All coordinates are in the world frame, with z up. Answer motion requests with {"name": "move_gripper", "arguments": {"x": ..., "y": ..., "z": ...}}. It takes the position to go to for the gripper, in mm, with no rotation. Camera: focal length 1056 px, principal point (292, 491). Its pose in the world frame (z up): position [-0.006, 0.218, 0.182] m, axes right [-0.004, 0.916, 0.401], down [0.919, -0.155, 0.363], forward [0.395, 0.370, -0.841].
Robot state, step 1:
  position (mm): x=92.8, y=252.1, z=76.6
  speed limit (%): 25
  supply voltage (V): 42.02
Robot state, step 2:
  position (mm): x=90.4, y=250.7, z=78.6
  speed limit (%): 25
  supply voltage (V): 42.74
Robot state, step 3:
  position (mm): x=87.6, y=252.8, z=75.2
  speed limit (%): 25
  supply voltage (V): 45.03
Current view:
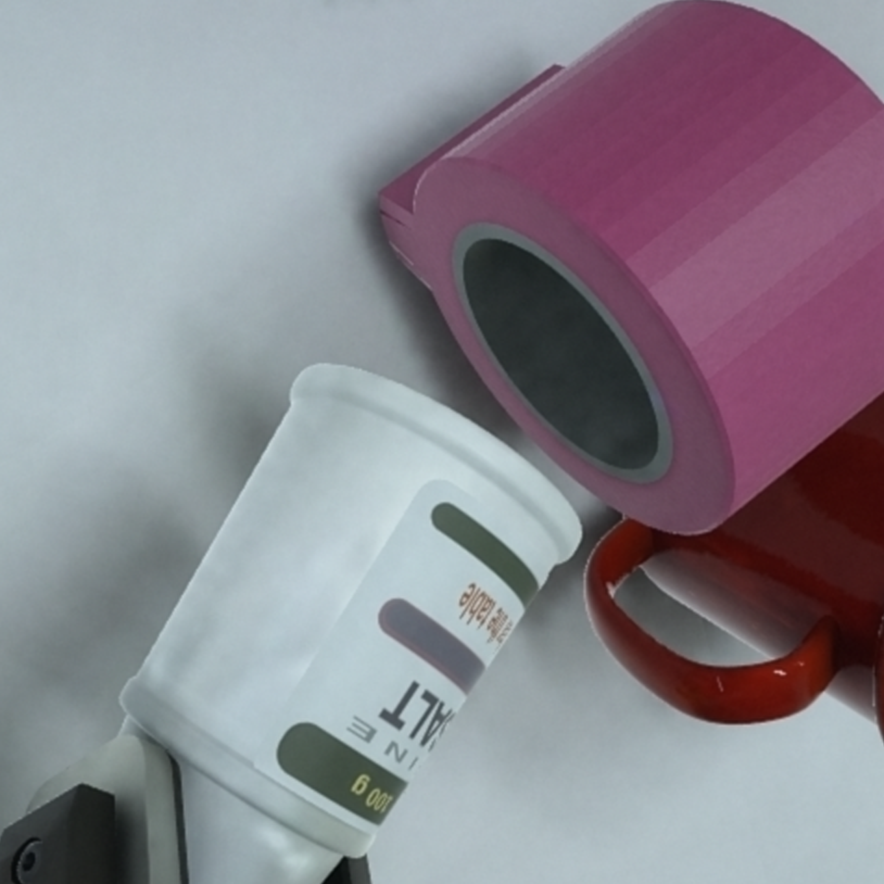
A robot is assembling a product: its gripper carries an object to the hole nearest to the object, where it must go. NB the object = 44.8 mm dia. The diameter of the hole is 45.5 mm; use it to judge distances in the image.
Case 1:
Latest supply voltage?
45.03 V

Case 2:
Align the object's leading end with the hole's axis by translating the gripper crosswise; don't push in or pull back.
{"name": "move_gripper", "arguments": {"x": 97.4, "y": 258.6, "z": 57.4}}
